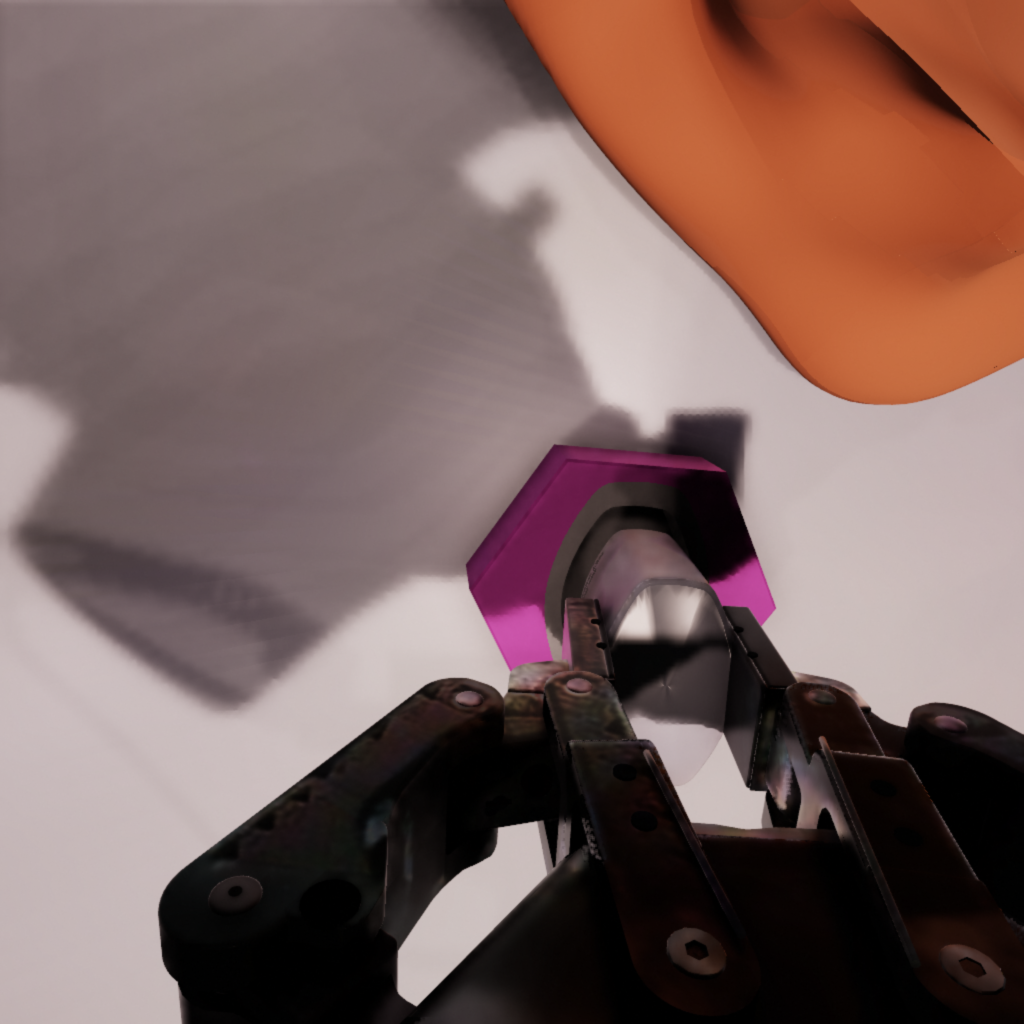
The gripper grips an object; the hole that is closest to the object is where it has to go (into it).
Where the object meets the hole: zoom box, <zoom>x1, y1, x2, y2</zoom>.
<zoom>430, 450, 790, 810</zoom>
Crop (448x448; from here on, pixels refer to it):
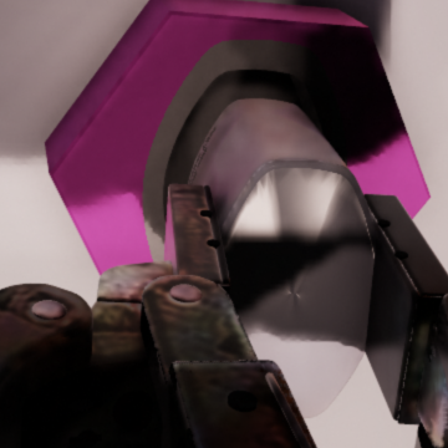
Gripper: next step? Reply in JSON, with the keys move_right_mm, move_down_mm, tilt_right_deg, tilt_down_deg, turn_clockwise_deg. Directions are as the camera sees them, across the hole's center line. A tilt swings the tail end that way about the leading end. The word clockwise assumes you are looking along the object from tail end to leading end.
{"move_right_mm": -0.4, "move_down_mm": -1.9, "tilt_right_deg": 7, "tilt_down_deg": 5, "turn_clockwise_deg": 0}
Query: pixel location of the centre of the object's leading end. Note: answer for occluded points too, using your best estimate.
(254, 206)
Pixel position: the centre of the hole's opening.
(245, 186)
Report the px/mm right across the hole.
4.5
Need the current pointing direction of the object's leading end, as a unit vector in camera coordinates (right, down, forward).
[0.02, -0.18, 0.98]
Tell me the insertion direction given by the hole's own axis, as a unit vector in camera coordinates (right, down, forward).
[-0.10, -0.27, 0.96]
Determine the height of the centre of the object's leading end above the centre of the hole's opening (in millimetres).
6.6 mm
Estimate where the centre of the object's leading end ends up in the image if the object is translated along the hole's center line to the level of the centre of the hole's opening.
(246, 194)
